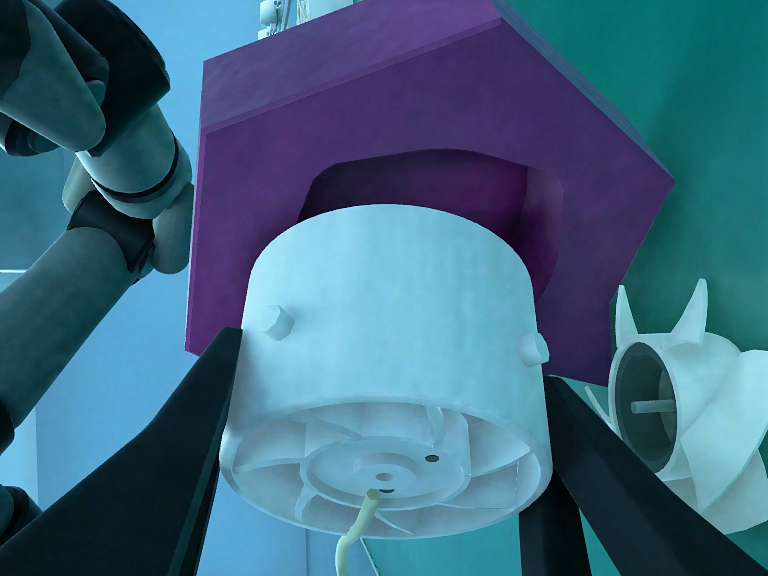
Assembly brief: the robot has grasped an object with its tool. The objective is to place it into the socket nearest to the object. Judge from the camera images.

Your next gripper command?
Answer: Tilt the object's rear end 12 degrees to the right and 8 degrees toward the viewer, pivoting on its leading end. Shift the object 7 mm to the right and 2 mm away from the viewer. Then push it straight in.

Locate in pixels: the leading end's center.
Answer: (390, 303)

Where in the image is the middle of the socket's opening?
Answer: (423, 270)

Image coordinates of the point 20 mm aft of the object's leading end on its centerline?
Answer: (387, 401)

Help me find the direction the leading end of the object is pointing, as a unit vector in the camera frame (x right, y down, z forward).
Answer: [0.03, -0.78, 0.62]

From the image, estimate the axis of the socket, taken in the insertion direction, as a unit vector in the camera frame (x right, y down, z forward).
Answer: [-0.15, -0.65, 0.74]

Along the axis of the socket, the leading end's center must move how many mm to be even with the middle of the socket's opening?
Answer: 8 mm

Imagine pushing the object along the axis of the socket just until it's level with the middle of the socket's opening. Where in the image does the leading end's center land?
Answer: (383, 273)

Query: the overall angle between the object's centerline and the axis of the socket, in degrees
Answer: 14 degrees
